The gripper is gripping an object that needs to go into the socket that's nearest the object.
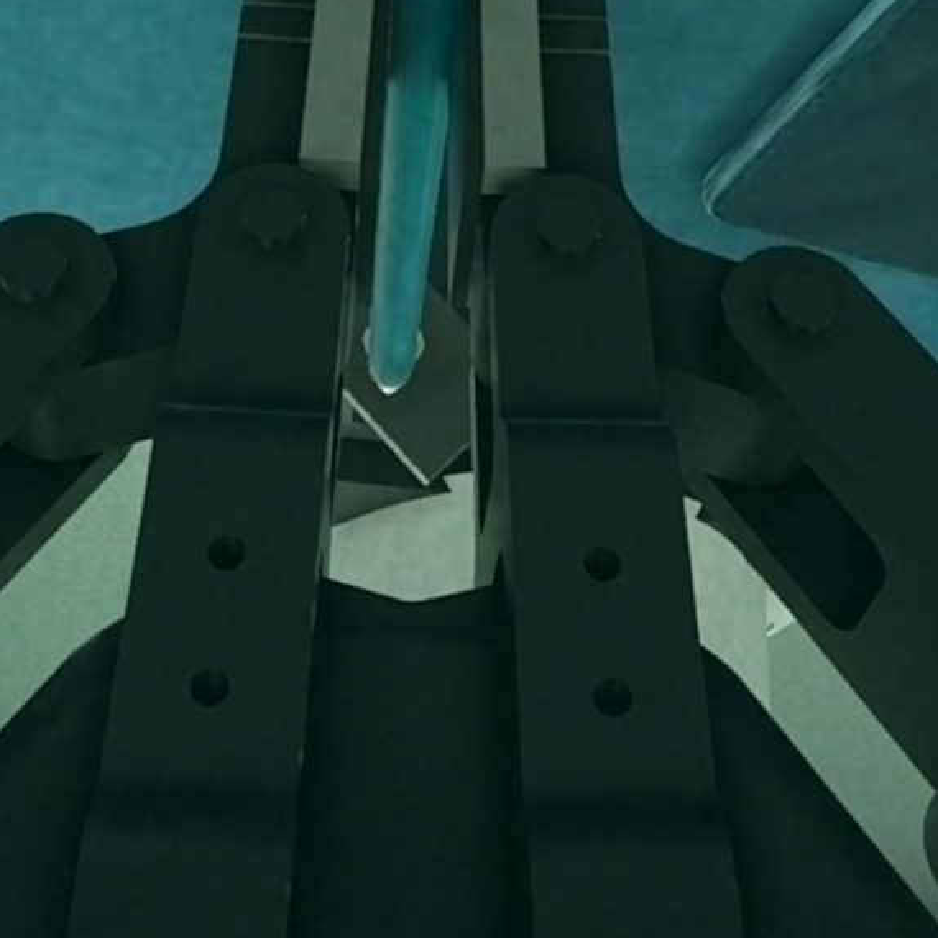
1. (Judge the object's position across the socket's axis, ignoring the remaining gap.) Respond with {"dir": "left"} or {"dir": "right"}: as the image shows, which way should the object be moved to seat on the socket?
{"dir": "right"}
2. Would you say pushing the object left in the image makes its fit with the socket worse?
Yes
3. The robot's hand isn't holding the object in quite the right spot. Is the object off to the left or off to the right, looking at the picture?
It's off to the left.
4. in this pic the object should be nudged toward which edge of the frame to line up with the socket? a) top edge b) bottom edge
a
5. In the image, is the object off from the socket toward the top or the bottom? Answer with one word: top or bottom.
bottom
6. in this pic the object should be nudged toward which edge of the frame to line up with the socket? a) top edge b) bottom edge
a
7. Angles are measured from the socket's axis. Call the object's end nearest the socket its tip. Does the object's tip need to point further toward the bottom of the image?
No
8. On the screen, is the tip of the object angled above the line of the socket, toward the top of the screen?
No
